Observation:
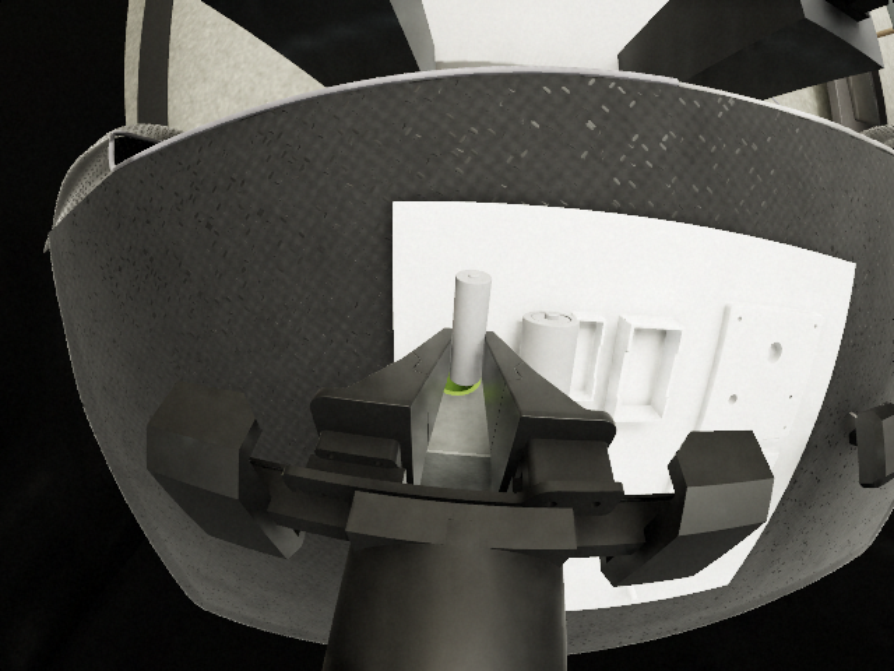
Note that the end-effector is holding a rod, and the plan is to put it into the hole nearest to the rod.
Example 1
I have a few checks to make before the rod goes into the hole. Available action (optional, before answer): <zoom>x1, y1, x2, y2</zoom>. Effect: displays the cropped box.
<zoom>320, 240, 550, 470</zoom>
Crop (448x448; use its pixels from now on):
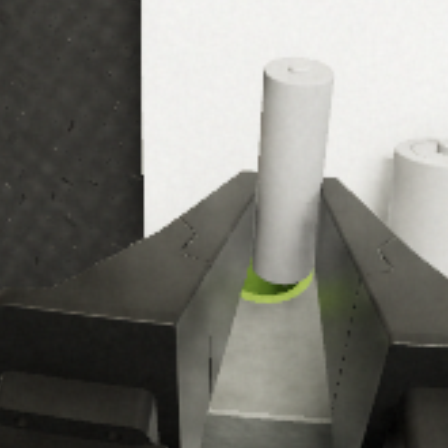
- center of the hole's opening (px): x=265, y=267
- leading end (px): x=281, y=267
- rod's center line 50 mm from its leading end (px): x=299, y=69
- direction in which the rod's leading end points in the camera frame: [-0.05, 0.85, 0.52]
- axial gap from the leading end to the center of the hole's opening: 10.0 mm
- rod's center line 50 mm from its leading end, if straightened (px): x=293, y=79
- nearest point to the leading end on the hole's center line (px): x=266, y=238
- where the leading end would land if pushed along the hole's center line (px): x=279, y=296
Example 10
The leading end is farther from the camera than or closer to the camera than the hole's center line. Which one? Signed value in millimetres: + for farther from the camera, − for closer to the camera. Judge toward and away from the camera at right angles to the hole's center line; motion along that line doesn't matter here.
-10.1
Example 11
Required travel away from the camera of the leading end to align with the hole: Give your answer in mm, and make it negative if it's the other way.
10.1
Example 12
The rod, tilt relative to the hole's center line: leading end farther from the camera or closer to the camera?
closer
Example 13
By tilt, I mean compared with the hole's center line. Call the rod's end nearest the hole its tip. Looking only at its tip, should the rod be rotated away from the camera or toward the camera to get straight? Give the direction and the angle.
Away from the camera, 5.3°
